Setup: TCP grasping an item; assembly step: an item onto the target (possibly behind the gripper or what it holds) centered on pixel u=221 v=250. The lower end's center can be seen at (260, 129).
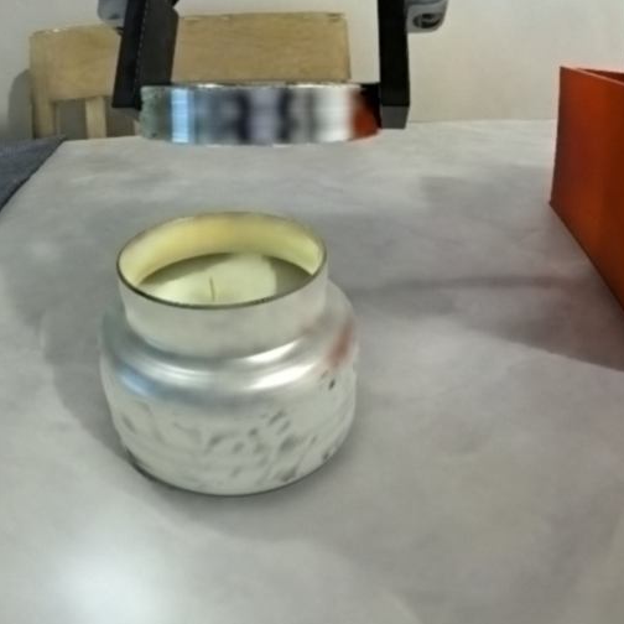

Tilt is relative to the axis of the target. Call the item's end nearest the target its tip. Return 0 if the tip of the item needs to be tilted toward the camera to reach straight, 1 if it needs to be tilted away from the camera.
1
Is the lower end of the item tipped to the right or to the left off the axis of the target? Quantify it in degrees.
Left, 1°
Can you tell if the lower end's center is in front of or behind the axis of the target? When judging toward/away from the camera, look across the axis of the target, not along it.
Behind
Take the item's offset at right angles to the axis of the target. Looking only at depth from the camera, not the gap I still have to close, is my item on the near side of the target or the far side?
It's on the far side.
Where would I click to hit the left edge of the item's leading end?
(141, 132)
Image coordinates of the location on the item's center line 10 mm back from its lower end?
(260, 91)
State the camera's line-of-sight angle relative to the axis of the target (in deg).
64°
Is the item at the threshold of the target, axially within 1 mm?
No
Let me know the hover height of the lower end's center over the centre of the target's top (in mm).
33 mm
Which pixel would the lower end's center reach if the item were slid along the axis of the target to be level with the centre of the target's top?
(264, 242)
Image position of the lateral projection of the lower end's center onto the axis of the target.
(213, 134)
